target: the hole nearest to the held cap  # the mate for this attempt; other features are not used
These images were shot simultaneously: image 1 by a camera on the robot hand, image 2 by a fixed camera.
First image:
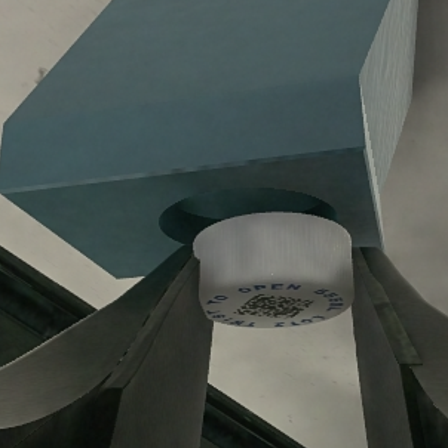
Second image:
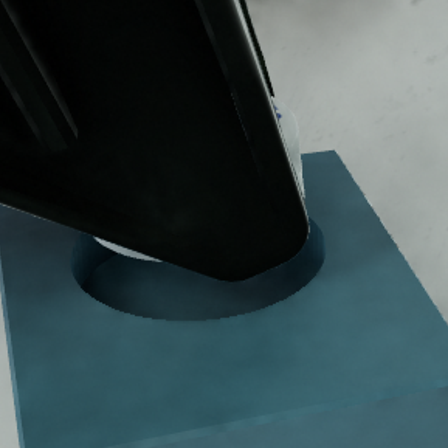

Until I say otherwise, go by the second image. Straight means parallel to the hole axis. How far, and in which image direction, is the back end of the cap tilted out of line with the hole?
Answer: 3° to the left
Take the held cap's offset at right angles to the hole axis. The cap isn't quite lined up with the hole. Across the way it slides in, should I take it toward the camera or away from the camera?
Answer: toward
